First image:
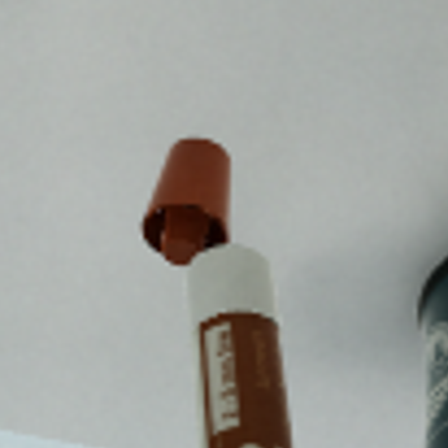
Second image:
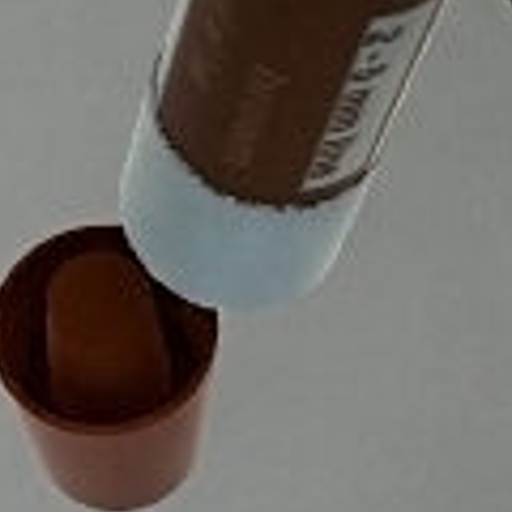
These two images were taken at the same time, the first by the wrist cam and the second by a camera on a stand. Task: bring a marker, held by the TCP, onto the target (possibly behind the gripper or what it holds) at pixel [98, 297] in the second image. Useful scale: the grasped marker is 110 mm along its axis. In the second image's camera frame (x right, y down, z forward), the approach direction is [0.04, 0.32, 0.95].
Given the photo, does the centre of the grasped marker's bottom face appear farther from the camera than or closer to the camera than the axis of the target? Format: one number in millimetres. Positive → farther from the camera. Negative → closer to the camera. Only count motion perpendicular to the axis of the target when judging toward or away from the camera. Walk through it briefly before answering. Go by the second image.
The second image: leading end at [229, 215], target at [98, 297]
The first image: leading end at [228, 272], target at [180, 254]
Let g be the gap along the axis, d the offset away from the second image's camera, and s the offset to the right in the second image
s ≈ 10.8 mm
In the second image it looks 4.9 mm out along the axis: 0.44 g + 0.9 d - 0.05 s = 4.9
In the first image it looks 1.8 mm out along the axis: 0.77 g - 0.63 d - 0.12 s = 1.8
Solving: g = 6.4 mm, d = 2.9 mm
=> 2.9
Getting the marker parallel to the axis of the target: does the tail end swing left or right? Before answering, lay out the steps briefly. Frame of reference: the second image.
Leading end at [229, 215]
20 mm back along its center line: [281, 78]
If it were straight, that would be at [225, 83]
The difference has a component of 57.3 px right
At about 14.12 px/mm, that's 57.3 / 14.12 = 4.1 mm
Its tail end leans asin(4.1 / 20) = 12° that way, so its leading end points left
=> left
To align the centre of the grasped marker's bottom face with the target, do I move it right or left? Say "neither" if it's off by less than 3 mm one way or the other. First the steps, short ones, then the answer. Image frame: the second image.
Leading end at [229, 215], target at [98, 297]
Gap along the axis ≈ 6.5 mm
Pushed straight on, it lands at [230, 253]
Its miss has a component of 135.3 px right
Scale that way ≈ 12.52 px/mm
Offset = 135.3 / 12.52 = 10.8 mm
=> left
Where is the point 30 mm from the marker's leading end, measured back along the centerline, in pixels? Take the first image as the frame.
[241, 397]
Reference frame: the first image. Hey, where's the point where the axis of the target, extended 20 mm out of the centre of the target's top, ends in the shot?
[165, 330]
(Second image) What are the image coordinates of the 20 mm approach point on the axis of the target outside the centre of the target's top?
[81, 177]
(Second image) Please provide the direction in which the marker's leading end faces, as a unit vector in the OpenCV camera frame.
[-0.16, 0.34, 0.93]
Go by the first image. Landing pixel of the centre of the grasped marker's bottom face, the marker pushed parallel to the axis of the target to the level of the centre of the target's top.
[232, 248]
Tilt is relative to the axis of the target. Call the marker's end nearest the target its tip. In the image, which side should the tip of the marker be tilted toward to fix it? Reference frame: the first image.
Right
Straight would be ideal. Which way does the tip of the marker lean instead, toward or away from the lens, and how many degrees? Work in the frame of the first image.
Away from the lens, 3°
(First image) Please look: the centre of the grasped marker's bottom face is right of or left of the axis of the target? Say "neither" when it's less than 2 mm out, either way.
right
